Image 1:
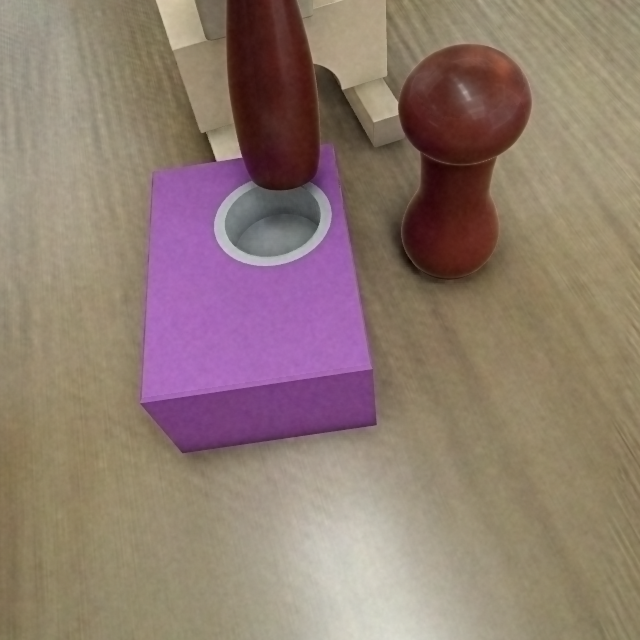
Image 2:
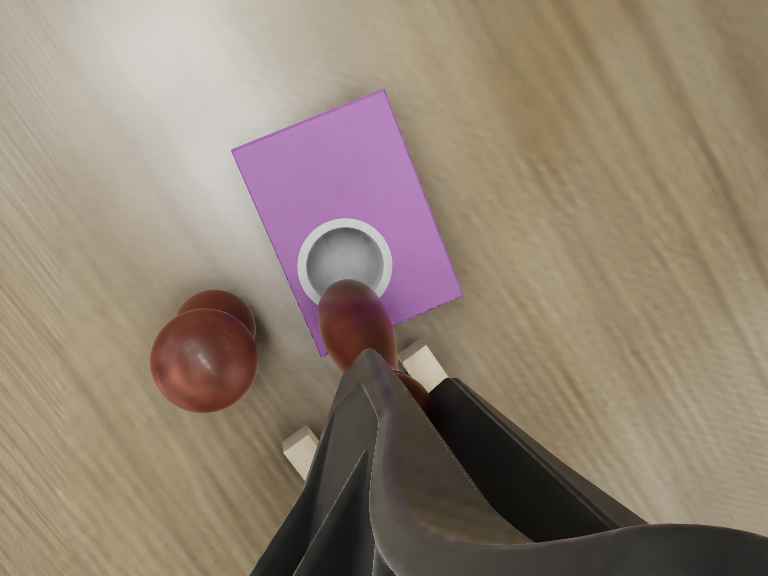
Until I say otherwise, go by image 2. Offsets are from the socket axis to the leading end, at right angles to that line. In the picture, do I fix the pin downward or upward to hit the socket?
Fix it upward in the picture.
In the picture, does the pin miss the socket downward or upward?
It misses downward in the picture.
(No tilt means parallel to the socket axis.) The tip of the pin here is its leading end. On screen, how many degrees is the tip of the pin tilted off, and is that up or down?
11°, up
